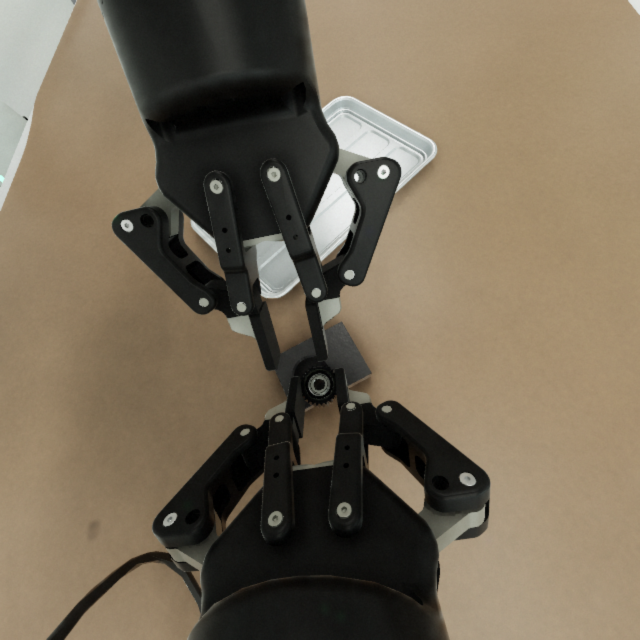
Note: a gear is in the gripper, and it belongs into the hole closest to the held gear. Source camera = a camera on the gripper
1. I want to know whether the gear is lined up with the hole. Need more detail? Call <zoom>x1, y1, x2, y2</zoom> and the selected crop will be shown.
<zoom>270, 310, 390, 430</zoom>
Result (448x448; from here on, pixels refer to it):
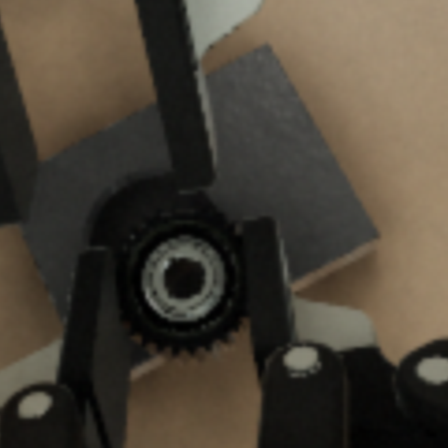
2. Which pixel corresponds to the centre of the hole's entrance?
(152, 238)
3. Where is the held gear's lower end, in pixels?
(192, 290)
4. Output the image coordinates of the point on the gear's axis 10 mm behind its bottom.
(184, 279)
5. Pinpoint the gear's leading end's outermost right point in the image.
(266, 288)
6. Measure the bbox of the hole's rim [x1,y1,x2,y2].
[82, 169, 222, 311]
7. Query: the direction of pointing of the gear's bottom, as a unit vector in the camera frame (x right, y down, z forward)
[0.15, 0.41, 0.90]
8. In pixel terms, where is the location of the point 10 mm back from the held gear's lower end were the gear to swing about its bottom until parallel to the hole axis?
(186, 284)
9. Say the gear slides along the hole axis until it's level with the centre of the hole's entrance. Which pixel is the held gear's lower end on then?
(199, 297)
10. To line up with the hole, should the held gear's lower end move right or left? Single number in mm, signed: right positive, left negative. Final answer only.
-10
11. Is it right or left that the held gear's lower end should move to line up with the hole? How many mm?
left, 10 mm
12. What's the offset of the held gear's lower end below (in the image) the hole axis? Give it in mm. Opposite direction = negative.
+12
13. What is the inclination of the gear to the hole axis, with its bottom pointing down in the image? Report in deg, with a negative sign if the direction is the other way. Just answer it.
+4.6
